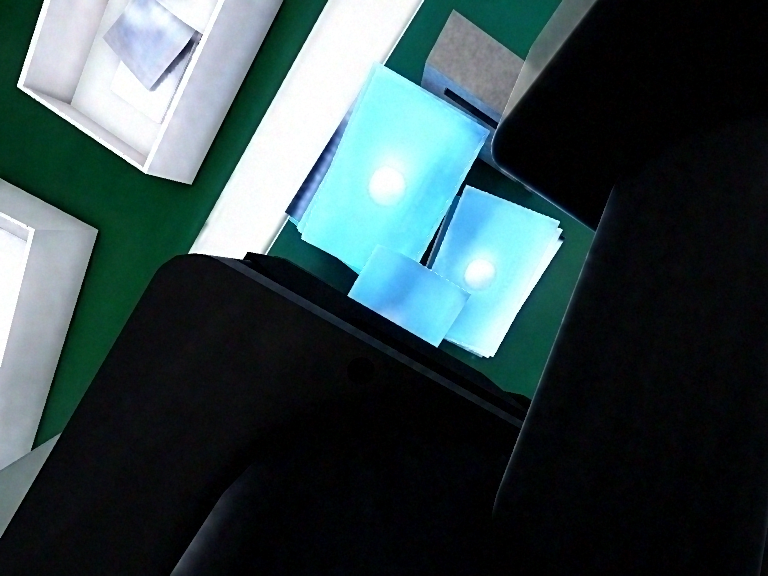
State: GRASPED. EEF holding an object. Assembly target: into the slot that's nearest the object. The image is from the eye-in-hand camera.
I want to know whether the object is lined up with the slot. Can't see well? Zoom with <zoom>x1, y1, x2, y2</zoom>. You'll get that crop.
<zoom>300, 20, 650, 370</zoom>
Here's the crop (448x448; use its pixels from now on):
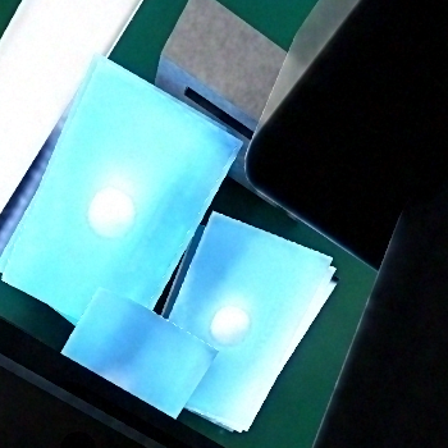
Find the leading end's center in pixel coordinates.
[161, 316]
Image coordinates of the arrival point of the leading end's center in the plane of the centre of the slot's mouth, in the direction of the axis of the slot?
[267, 148]
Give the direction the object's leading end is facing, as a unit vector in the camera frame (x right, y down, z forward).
[0.50, -0.86, -0.12]
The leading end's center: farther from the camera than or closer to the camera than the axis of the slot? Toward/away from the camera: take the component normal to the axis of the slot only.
Farther
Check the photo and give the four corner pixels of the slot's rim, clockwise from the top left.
[186, 85], [326, 182], [317, 186], [183, 94]
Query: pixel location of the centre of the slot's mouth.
[255, 138]
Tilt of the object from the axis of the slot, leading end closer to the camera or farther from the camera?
Farther
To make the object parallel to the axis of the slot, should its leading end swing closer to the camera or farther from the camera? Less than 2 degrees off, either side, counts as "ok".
Closer
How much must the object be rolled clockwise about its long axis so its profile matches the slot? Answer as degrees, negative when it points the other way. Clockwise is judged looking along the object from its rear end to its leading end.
0.8
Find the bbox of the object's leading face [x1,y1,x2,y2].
[101, 280, 218, 350]
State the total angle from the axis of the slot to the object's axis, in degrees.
4.7
